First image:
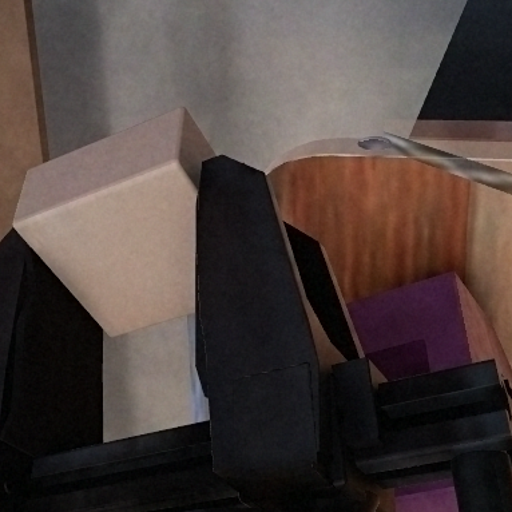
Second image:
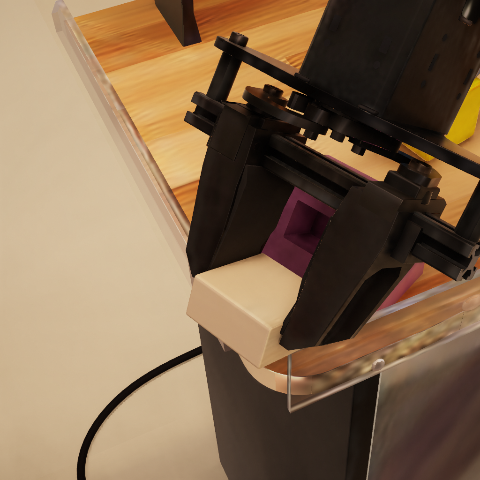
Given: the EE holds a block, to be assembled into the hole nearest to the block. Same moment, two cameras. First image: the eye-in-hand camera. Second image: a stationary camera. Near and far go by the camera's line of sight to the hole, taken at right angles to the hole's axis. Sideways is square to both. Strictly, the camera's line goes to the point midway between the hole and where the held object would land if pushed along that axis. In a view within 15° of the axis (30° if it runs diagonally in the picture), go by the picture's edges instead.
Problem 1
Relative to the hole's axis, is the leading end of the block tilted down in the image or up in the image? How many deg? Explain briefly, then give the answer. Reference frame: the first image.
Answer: Leading end at [188, 287]
30 mm back along its center line: [96, 168]
If it were straight, that would be at [84, 193]
The difference has a component of 26.6 px up in the image
At about 6.51 px/mm, that's 26.6 / 6.51 = 4.1 mm
Its back end leans asin(4.1 / 30) = 8° that way, so its leading end points down in the image
Answer: down, 8°
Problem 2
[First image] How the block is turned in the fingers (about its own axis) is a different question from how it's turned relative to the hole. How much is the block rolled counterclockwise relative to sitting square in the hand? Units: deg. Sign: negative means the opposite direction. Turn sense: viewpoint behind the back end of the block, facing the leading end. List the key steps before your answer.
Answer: Across its leading end, its midline runs from [115, 310] to [268, 263]
Square in the fingers, that would run from [115, 309] to [268, 264]
So it's rolled about 1° counterclockwise
Answer: 1
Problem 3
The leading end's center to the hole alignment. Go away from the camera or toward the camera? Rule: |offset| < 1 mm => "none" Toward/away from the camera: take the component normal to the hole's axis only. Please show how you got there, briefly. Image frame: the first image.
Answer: The first image: leading end at [188, 287], hole at [349, 394]
The second image: leading end at [293, 294], hole at [324, 238]
Let g be the gap along the axis, d the offset away from the first image's camera, and s the offset downward in the first image
s ≈ 5.6 mm
In the first image it looks 31.7 mm out along the axis: 0.56 g + 0.83 d - 0.02 s = 31.7
In the second image it looks 15.2 mm across the axis (down is positive): 1.0 d - 0.01 s = 15.2
Solving: g = 34.2 mm, d = 15.3 mm
Answer: toward
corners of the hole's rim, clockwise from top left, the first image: [273, 378], [424, 338], [437, 413], [276, 449]
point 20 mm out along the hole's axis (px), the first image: [300, 347]
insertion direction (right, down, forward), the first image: [0.58, 0.49, 0.65]
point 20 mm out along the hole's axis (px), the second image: [293, 243]
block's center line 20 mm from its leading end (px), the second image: [250, 310]
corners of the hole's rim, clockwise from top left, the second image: [297, 199], [369, 239], [352, 278], [282, 237]
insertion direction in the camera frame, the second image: [0.58, -0.09, 0.81]
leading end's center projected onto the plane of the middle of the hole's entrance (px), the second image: [346, 279]
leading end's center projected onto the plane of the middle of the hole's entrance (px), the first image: [280, 370]
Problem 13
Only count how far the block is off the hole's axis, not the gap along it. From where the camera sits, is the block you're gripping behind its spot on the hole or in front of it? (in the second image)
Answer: In front
